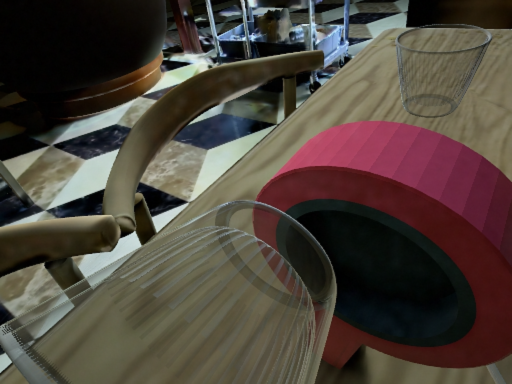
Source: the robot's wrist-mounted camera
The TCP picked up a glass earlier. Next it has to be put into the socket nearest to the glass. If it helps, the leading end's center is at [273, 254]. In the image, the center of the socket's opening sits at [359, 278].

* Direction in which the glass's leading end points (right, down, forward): [0.58, -0.56, 0.60]
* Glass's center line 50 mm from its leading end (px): [187, 360]
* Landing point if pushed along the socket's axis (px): [287, 237]
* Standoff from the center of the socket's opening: 10 mm
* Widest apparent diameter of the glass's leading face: 140 px
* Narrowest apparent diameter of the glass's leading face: 73 px

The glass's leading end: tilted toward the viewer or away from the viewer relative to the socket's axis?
Away
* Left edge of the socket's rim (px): [287, 229]
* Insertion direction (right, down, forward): [0.57, -0.59, 0.57]
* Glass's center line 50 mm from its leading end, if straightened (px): [189, 363]
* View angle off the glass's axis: 59 deg
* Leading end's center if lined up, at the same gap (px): [348, 298]
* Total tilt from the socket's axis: 3 deg
